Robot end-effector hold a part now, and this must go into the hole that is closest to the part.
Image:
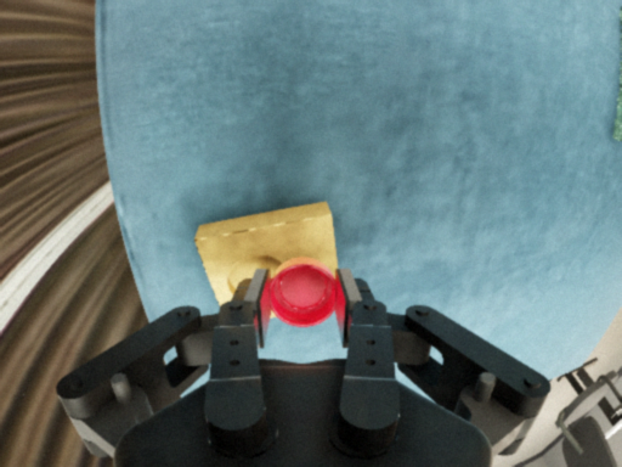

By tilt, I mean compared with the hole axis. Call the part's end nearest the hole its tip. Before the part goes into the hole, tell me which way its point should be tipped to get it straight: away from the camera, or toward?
Toward

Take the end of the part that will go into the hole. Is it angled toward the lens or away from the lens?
Away from the lens

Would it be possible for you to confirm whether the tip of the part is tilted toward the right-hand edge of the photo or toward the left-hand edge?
It is tilted toward the right-hand edge.

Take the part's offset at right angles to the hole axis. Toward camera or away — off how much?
10 mm toward the camera.

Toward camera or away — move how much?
10 mm away from the camera.

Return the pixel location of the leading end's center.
x=302, y=286

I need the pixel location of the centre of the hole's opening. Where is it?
x=258, y=281

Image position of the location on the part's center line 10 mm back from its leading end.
x=303, y=295

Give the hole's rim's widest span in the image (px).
64 px

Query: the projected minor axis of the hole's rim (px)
51 px

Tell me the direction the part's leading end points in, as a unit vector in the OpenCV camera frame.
[-0.04, -0.27, 0.96]

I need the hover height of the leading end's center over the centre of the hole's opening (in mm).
19 mm

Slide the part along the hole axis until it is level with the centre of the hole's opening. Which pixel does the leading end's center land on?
x=299, y=264

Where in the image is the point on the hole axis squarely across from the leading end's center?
x=258, y=304

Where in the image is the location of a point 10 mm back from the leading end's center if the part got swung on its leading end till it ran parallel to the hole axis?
x=305, y=299

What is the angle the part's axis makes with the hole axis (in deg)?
14°
